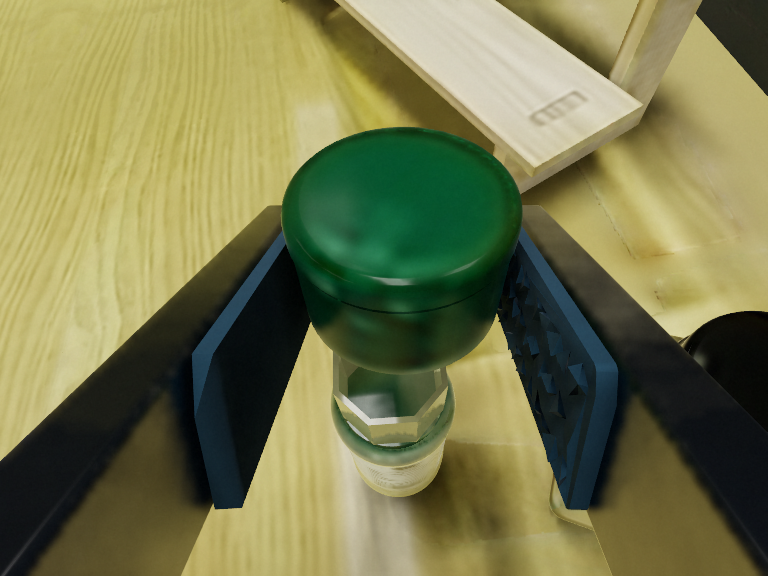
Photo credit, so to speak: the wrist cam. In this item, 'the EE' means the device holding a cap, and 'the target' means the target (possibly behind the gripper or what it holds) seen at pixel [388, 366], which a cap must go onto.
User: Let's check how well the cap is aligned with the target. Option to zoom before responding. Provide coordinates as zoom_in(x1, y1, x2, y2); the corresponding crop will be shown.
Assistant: zoom_in(280, 160, 620, 500)
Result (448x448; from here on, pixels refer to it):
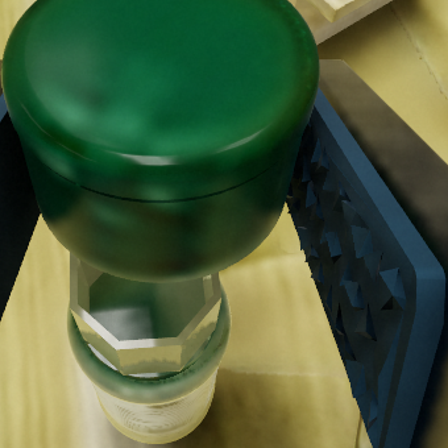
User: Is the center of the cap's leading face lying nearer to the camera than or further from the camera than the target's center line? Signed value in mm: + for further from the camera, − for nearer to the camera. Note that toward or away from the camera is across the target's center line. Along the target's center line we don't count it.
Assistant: 1.8
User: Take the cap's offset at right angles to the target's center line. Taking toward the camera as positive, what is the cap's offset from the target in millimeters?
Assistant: -1.8 mm
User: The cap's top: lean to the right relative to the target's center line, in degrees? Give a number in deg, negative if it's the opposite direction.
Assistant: 1
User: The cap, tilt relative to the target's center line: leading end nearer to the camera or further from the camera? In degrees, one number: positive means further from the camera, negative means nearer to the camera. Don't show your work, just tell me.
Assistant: -8
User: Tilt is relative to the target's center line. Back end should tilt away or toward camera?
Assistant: toward
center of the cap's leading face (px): (160, 172)
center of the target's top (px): (142, 272)
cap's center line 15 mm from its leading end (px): (159, 95)
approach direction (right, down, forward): [0.04, 0.50, 0.87]
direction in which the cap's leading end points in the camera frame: [0.04, 0.61, 0.79]
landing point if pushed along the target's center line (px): (162, 261)
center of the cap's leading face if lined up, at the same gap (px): (134, 185)
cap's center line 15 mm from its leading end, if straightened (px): (158, 109)
